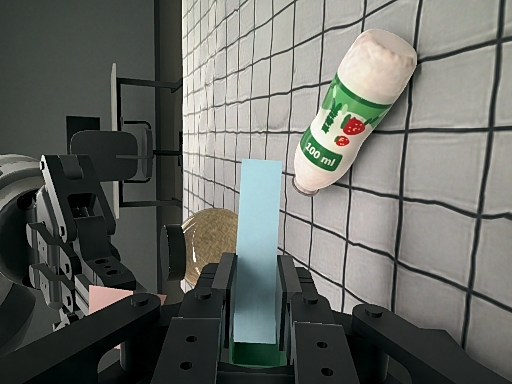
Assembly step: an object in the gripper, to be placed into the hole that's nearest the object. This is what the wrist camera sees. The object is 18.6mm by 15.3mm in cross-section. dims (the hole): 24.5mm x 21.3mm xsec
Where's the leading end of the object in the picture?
[253, 335]
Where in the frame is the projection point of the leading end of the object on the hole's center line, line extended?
[260, 328]
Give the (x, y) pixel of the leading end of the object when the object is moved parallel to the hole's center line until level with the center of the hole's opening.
[252, 356]
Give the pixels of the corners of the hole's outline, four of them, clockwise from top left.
[233, 334], [284, 337], [288, 366], [230, 363]
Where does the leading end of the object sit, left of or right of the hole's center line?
left
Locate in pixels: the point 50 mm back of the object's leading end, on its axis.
[259, 219]
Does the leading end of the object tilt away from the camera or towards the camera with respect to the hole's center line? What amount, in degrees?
towards, 11°
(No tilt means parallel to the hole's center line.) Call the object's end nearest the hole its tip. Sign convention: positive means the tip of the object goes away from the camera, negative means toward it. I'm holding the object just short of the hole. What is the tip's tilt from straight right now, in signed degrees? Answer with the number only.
-11
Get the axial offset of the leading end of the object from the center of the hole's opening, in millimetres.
10 mm
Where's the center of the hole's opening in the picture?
[259, 349]
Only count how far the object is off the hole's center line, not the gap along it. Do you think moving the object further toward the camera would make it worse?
Yes
